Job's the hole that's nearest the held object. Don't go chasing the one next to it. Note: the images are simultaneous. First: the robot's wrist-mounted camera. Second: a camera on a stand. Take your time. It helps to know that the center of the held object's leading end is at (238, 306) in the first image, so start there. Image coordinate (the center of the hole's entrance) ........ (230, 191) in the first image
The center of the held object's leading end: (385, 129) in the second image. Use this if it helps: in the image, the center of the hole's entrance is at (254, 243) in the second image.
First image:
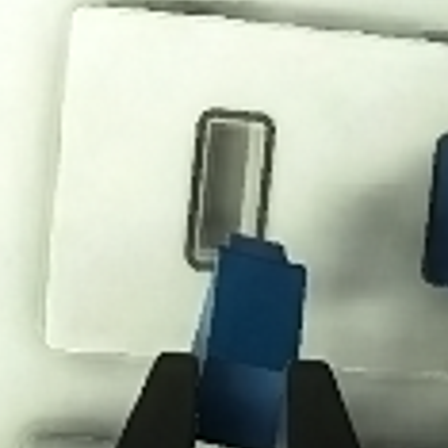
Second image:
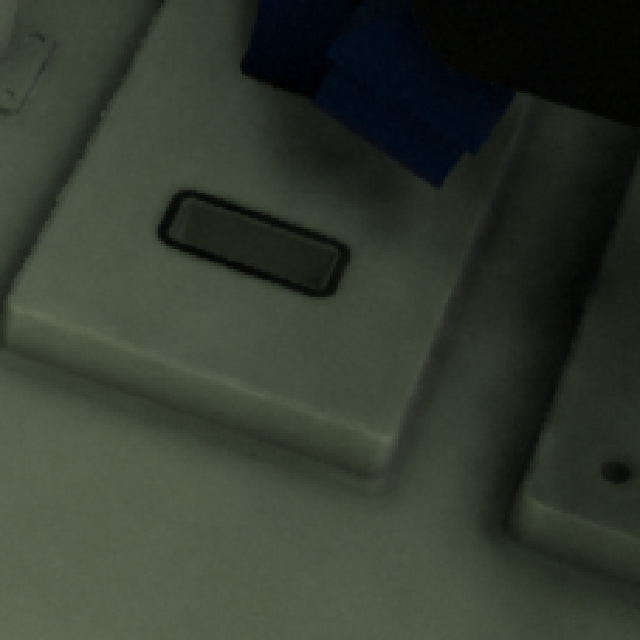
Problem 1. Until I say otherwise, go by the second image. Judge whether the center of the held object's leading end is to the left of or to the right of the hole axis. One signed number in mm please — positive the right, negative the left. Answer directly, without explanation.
12

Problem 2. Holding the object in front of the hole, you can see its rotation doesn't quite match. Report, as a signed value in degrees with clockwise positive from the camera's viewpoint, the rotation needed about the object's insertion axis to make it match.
-8 degrees

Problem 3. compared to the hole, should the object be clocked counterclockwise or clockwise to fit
counterclockwise

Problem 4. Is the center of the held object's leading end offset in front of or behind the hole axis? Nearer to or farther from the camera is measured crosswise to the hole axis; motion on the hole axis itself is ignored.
in front

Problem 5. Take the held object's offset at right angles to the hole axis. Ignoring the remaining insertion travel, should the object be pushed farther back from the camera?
Yes.

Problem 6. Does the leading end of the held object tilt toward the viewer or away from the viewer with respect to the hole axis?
away

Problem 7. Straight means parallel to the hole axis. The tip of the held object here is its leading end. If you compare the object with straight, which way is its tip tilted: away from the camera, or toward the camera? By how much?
Away from the camera, 8 degrees

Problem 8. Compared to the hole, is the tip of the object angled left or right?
Left.

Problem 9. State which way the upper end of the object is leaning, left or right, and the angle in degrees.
Right, 12 degrees

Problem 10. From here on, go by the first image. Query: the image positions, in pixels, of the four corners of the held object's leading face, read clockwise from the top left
(230, 231), (285, 244), (245, 377), (193, 365)

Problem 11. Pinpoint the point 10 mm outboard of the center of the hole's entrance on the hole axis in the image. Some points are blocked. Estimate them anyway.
(240, 198)

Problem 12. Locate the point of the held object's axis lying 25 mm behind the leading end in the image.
(239, 404)

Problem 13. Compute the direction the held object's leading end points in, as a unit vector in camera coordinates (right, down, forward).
[0.07, -0.25, 0.96]

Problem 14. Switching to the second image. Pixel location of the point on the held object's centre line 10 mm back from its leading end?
(418, 79)

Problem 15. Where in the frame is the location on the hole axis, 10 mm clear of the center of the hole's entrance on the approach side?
(269, 183)

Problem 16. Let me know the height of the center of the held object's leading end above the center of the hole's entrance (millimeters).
25 mm

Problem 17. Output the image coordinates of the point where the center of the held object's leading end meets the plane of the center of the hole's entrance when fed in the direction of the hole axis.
(343, 280)

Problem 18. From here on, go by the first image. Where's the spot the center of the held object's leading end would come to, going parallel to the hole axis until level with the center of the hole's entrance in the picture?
(214, 273)

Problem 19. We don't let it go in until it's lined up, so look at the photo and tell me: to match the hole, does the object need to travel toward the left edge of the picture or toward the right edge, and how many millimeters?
Toward the right edge, 2 mm

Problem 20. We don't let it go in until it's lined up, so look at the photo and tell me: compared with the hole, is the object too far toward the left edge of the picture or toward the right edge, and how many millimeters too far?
Toward the left edge, 2 mm
